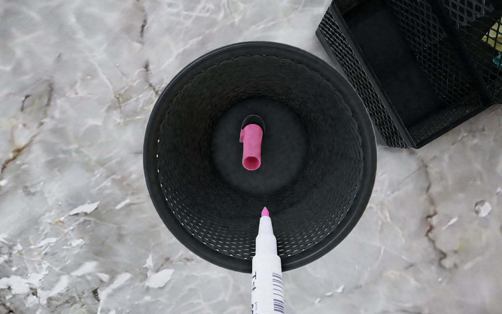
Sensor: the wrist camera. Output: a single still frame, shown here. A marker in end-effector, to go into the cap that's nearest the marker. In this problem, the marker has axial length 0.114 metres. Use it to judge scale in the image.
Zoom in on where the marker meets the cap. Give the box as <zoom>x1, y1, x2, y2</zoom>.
<zoom>190, 120, 340, 270</zoom>
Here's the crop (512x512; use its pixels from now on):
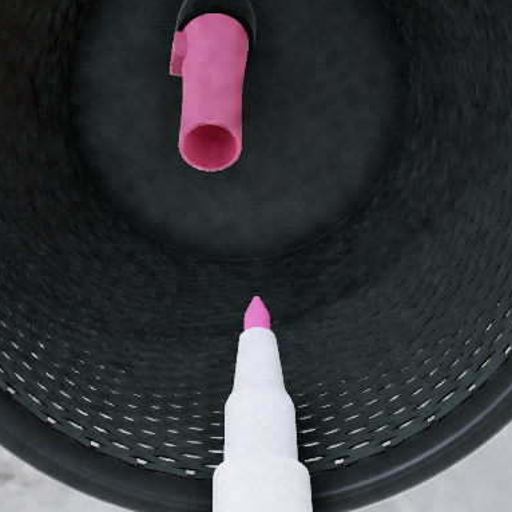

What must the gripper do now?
Tilt the marker's rear end 7 deg toward the viewer, pivoting on its leading end. Shift the marker 7 mm to the left. Then push it straight in.

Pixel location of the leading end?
(256, 297)

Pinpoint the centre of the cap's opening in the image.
(210, 146)

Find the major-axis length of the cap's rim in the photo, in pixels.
54

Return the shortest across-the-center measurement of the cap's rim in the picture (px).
44

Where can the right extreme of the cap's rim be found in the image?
(237, 147)

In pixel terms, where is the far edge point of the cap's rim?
(210, 168)

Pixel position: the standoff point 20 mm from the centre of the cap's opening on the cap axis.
(207, 226)

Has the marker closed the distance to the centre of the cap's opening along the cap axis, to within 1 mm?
No

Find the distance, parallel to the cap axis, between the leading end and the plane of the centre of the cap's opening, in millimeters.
34 mm

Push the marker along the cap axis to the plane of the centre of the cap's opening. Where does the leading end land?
(251, 146)

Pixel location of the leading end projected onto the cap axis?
(204, 297)

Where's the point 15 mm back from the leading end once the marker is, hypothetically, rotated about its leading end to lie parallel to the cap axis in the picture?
(259, 392)
